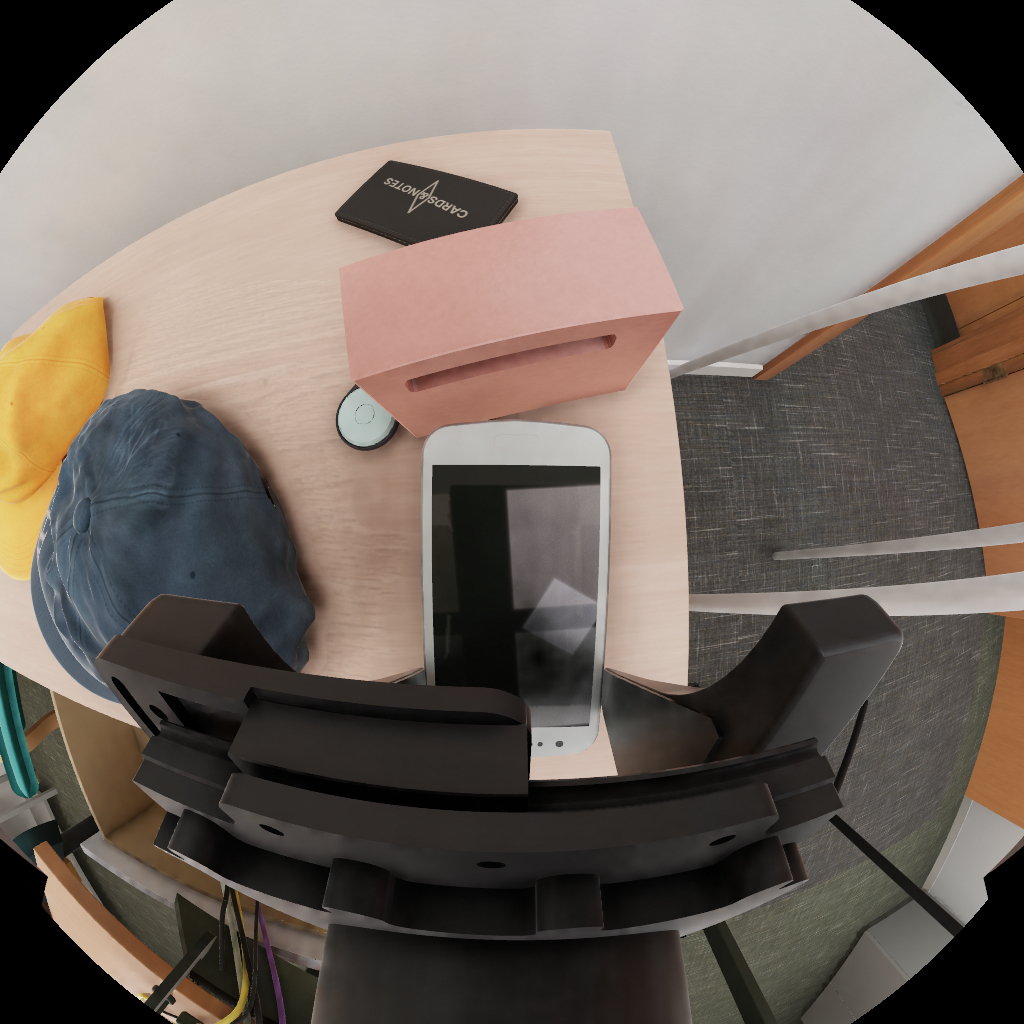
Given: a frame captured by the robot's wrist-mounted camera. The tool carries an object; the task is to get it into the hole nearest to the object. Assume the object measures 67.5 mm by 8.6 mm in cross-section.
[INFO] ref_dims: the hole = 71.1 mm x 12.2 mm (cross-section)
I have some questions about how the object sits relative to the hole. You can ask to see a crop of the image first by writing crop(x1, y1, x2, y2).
crop(320, 280, 800, 760)
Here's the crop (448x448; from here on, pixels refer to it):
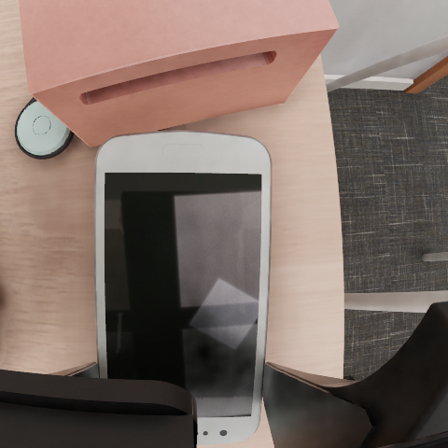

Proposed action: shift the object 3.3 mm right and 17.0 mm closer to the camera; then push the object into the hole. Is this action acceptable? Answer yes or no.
No. Tilt the object's back end 14° right and 3° closer to the camera, pivoting on its leading end. Then make that move, and guide it straight in.
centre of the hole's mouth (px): [179, 75]
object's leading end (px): [183, 130]
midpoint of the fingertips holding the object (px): [178, 372]
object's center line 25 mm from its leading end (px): [183, 195]
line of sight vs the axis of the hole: 67°
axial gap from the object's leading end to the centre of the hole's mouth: 15.3 mm
